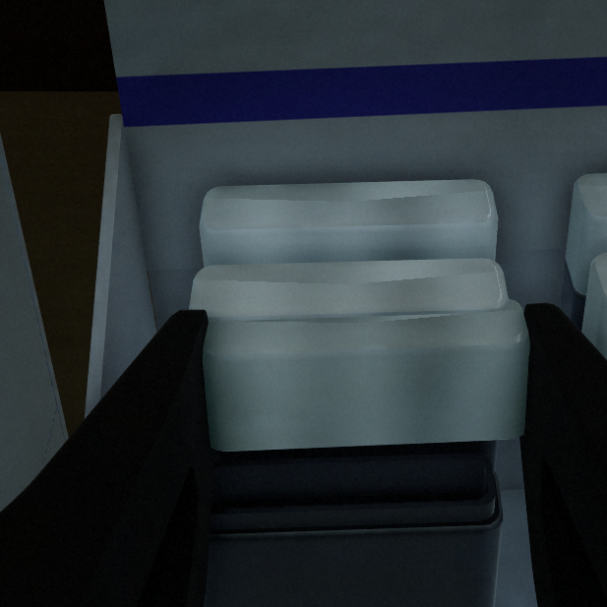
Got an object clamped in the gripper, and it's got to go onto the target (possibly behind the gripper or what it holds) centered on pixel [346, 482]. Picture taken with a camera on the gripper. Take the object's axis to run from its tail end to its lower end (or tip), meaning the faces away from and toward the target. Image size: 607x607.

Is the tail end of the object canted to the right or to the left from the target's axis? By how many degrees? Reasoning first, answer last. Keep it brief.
Lower end at (367, 420)
10 mm back along its center line: (365, 339)
If it were straight, that would be at (367, 349)
The difference has a component of 1.4 px to the left
At about 10.24 px/mm, that's 1.4 / 10.24 = 0.1 mm
Its tail end leans asin(0.1 / 10) = 1° that way, so its lower end points to the right
Answer: 1 degree left
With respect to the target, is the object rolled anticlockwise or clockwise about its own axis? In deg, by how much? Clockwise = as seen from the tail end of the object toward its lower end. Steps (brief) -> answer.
Across its lower end, its midline runs from (209, 426) to (523, 413)
Matched to the target, that would run from (209, 425) to (523, 414)
So it's rolled about 0°
Answer: 0 degrees
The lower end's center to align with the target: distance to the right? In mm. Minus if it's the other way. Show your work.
Lower end at (367, 420), target at (346, 482)
Gap along the axis ≈ 5.6 mm
Pushed straight on, it lands at (367, 456)
Its miss has a component of 21.5 px to the right
Scale that way ≈ 9.66 px/mm
Offset = 21.5 / 9.66 = 2.2 mm
Answer: -2.2
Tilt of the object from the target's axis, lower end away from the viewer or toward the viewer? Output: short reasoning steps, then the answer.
Lower end at (367, 420)
10 mm back along its center line: (365, 339)
If it were straight, that would be at (367, 349)
The difference has a component of 11.0 px away from the viewer
At about 7.45 px/mm, that's 11.0 / 7.45 = 1.5 mm
Its tail end leans asin(1.5 / 10) = 9° that way, so its lower end points toward the viewer
Answer: Toward
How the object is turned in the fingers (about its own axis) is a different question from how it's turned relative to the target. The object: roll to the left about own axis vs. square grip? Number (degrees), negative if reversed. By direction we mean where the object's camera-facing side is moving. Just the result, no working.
-1
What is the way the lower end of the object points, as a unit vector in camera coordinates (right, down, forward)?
[0.01, 0.91, 0.42]
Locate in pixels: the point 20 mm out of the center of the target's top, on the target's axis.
(343, 342)
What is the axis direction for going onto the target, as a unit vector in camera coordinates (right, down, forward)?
[-0.01, 0.84, 0.55]
